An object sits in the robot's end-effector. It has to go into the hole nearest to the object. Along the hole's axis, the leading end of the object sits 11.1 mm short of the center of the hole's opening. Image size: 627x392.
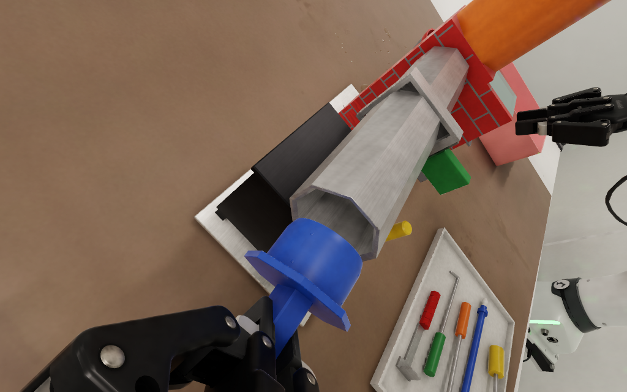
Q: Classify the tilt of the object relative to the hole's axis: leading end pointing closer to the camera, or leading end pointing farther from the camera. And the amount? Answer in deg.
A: 16.1° closer
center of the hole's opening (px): (331, 227)
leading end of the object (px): (327, 243)
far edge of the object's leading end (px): (320, 252)
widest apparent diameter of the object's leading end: 82 px
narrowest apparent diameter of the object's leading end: 26 px
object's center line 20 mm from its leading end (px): (307, 272)
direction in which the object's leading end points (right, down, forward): [0.56, -0.73, 0.40]
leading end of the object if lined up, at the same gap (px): (322, 240)
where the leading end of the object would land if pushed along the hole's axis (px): (336, 230)
